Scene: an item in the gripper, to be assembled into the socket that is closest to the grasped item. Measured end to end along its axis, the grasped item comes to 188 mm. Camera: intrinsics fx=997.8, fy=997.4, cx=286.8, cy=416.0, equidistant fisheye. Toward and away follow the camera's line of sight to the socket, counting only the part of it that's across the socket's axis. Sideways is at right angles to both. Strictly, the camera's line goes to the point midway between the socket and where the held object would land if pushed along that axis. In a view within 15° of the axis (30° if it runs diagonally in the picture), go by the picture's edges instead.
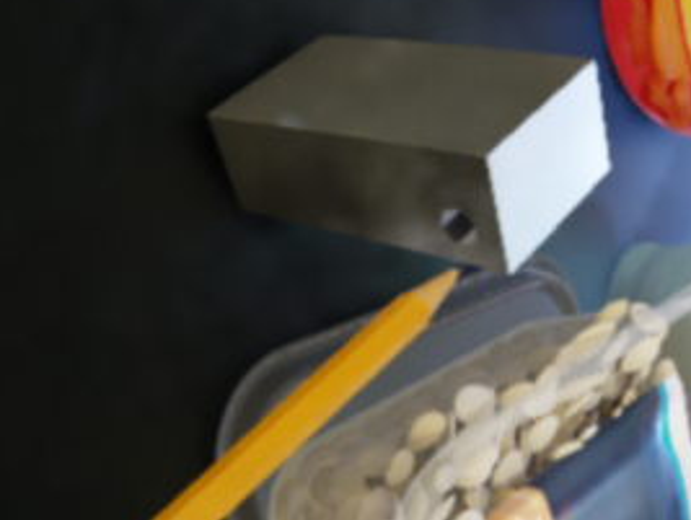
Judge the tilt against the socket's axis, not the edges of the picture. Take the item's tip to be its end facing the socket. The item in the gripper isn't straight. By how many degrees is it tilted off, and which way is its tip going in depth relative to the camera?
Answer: 2°, tip toward the camera

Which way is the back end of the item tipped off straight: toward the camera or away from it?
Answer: The back end is tipped away from the camera.

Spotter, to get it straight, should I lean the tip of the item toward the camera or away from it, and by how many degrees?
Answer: Away from the camera, 2°

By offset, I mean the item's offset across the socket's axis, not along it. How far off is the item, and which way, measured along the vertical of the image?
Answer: 6 mm toward the bottom

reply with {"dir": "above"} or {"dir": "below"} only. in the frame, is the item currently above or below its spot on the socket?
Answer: {"dir": "below"}

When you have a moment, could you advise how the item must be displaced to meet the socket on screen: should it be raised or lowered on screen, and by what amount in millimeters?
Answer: Raised, 6 mm

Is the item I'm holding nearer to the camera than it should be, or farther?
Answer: It's nearer than it should be.

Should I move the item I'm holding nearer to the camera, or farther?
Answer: I should move it farther.

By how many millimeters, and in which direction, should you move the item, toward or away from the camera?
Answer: 9 mm away from the camera

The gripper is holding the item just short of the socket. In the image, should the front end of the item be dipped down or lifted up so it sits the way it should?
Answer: up
